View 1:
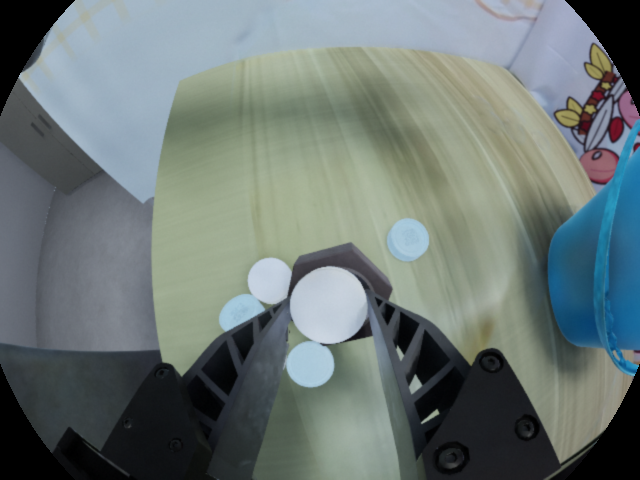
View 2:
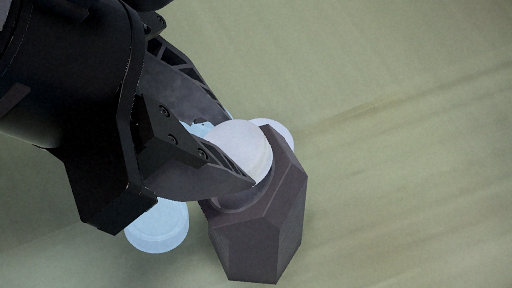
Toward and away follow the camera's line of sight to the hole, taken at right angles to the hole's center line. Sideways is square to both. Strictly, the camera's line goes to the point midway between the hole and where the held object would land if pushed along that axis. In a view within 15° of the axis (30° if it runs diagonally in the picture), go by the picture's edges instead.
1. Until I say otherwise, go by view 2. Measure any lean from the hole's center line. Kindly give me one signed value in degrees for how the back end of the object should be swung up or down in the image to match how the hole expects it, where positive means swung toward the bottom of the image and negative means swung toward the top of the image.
+13°

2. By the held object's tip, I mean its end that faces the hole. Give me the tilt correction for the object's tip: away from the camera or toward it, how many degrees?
Toward the camera, 7°

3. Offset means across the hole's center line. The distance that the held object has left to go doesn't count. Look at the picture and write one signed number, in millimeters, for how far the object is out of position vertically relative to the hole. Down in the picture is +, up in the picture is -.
-4 mm

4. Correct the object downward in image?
Yes
